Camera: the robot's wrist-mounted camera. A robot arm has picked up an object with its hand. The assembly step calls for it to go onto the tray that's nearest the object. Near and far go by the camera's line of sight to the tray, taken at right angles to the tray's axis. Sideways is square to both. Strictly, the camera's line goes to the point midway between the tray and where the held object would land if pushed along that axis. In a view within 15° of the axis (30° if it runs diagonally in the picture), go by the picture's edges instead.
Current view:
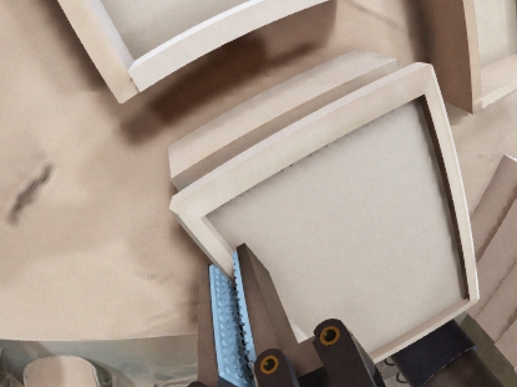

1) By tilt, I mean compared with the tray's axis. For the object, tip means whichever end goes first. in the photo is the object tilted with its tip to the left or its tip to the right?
right
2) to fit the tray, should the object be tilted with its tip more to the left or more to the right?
left
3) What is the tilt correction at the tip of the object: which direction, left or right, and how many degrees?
Left, 5°
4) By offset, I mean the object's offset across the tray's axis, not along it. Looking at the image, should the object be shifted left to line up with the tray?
Yes
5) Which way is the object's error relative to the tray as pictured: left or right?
Right
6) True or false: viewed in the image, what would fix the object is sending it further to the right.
False
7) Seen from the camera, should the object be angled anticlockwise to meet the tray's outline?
No
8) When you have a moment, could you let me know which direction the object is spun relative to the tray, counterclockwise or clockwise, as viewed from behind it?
Counterclockwise
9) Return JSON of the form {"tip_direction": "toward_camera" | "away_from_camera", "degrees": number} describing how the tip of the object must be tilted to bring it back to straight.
{"tip_direction": "toward_camera", "degrees": 12}
